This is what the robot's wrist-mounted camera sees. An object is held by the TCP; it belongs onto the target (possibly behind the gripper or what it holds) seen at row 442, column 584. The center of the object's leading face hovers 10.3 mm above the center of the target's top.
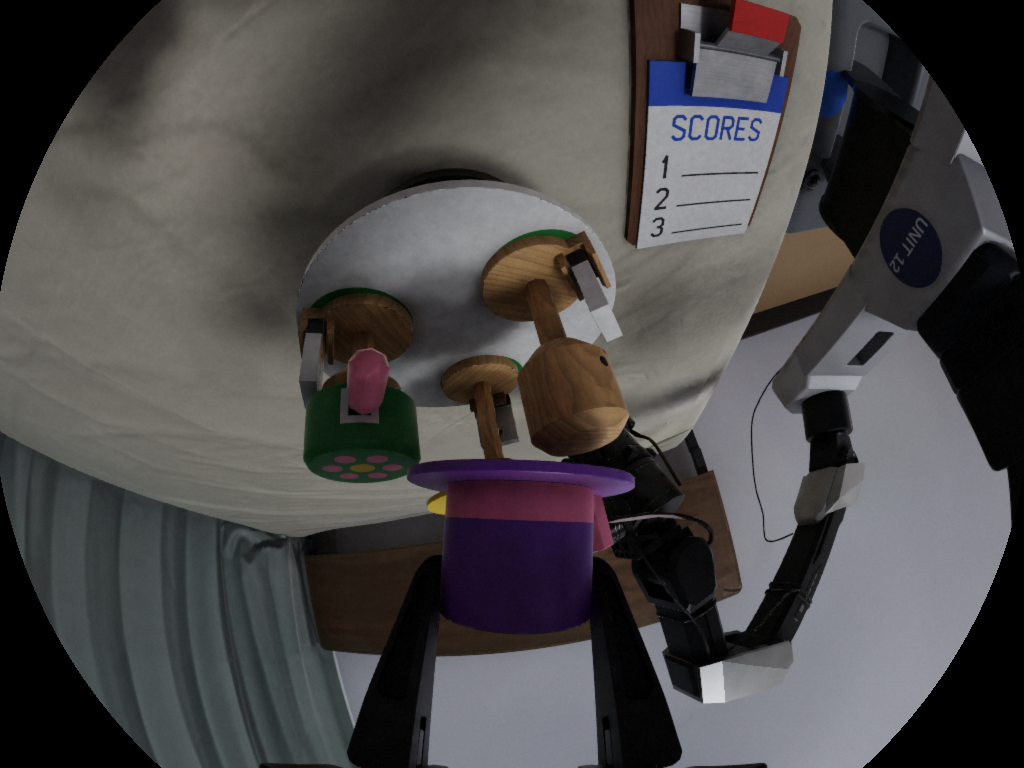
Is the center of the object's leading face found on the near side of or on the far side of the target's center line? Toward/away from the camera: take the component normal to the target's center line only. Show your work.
Leading end at (520, 481), target at (584, 442)
Gap along the axis ≈ 10.3 mm
Pushed straight on, it lands at (514, 453)
Its miss has a component of 6.4 px to the near side
Scale that way ≈ 0.82 px/mm
Offset = 6.4 / 0.82 = 7.8 mm
Final answer: Near side

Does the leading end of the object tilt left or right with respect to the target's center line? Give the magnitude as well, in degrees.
Right, 14°

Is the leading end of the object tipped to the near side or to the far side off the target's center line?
Near side

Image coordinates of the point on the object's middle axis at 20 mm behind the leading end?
(518, 540)

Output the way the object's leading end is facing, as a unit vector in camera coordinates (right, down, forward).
[0.04, -0.91, 0.40]

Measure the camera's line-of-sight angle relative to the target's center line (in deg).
74°

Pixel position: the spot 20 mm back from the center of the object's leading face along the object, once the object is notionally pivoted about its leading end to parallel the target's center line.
(532, 539)

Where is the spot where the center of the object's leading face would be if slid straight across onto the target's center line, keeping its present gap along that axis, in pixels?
(591, 469)
